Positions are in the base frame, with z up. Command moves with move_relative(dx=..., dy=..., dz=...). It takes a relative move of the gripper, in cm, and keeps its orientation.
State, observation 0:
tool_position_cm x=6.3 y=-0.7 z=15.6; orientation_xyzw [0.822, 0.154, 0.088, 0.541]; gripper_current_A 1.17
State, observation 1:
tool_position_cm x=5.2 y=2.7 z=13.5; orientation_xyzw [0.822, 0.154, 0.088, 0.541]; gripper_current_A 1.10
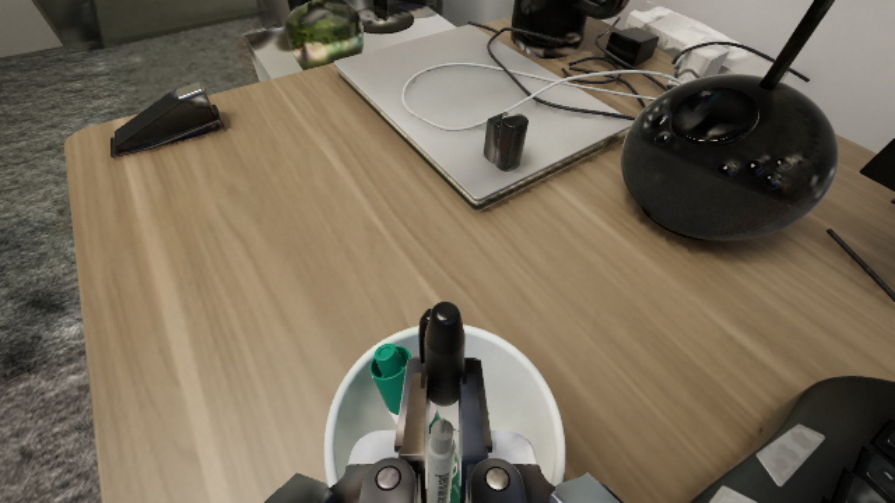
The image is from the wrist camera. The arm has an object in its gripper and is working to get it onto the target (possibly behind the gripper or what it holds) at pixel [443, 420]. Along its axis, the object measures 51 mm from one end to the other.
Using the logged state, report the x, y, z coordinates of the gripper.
x=5.2 y=2.7 z=13.5
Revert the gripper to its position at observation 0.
move_relative(dx=1.1, dy=-3.4, dz=2.1)
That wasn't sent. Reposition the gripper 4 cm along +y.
move_relative(dx=0.0, dy=4.0, dz=0.0)
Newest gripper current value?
1.10 A
